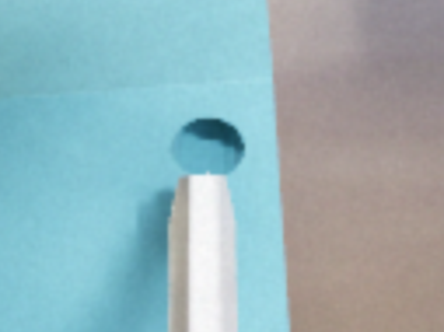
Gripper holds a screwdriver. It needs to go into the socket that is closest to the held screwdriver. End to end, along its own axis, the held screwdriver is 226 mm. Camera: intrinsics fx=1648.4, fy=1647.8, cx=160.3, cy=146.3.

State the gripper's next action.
Move the screwdriver 3.9 mm away from the viewer. Then slide it straight in.

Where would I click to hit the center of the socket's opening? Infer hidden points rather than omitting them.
[206, 148]

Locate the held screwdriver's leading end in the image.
[202, 176]

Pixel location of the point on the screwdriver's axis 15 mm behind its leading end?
[200, 242]

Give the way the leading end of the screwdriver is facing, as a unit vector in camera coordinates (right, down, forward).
[0.03, -0.52, 0.86]

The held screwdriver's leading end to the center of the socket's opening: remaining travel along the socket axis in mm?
12.6 mm

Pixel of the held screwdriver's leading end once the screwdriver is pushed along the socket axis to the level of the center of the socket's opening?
[201, 124]

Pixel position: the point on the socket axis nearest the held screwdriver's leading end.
[207, 201]

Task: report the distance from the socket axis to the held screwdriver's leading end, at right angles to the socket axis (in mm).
3.9

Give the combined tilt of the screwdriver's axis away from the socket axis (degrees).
2
